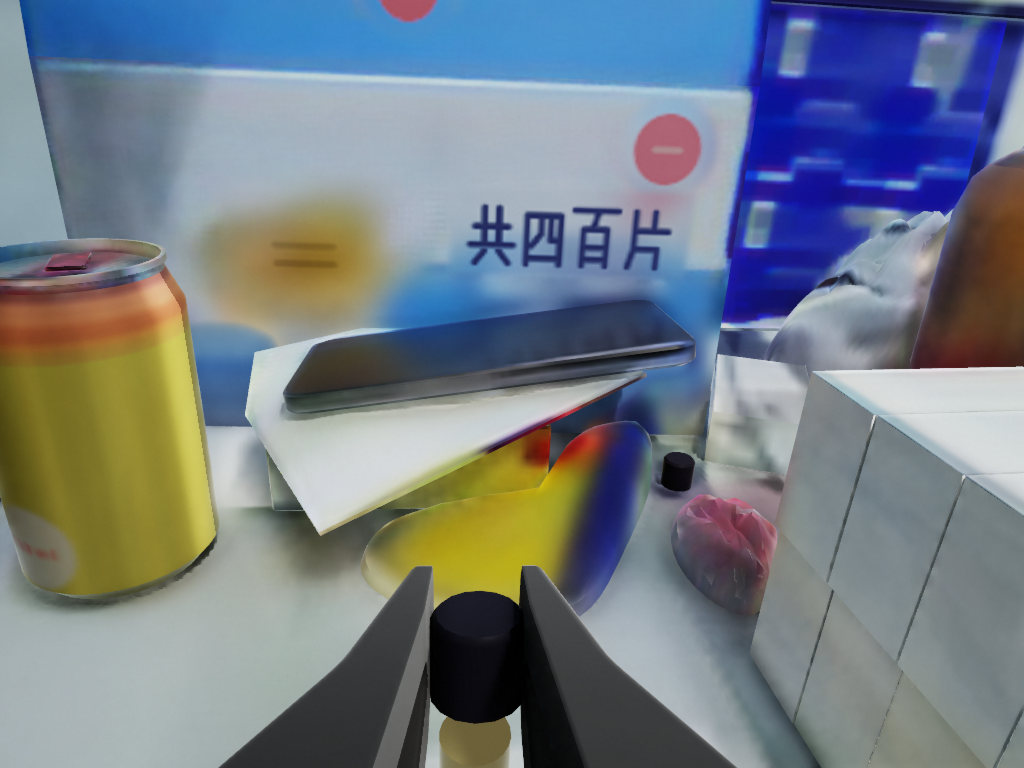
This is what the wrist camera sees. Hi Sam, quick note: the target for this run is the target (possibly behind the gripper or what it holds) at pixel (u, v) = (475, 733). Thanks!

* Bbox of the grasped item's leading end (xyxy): [429, 663, 525, 726]
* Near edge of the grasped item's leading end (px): [476, 726]
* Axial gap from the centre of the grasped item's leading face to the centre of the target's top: 0.70 cm
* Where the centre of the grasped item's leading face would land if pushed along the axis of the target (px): [476, 724]
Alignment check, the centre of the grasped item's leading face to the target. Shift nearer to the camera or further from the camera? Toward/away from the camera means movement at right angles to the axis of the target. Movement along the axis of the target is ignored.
Nearer
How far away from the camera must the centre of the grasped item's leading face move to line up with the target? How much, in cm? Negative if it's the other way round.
-0.17
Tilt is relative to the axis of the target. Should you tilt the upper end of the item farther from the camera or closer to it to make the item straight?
closer
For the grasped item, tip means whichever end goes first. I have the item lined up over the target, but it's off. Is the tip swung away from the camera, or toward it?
Toward the camera.
